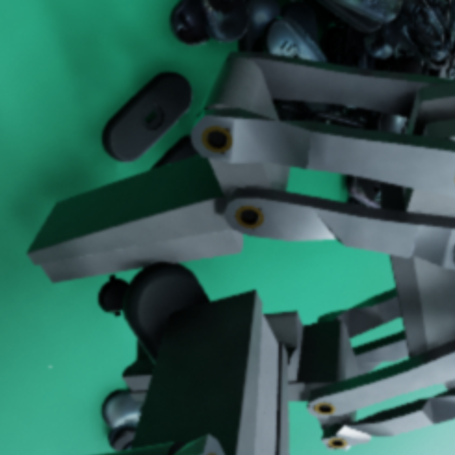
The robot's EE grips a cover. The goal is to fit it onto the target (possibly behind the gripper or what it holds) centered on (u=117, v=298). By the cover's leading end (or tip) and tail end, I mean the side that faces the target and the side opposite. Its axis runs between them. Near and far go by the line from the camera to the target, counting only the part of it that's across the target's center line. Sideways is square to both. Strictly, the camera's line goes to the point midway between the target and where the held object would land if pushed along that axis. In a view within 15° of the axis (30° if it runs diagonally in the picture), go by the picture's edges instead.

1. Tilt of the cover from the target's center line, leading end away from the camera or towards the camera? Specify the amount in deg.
Away, 5°
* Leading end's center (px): (181, 334)
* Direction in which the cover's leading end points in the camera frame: [-0.49, -0.38, 0.78]
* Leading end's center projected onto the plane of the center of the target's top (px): (123, 285)
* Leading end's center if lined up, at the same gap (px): (174, 349)
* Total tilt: 5°
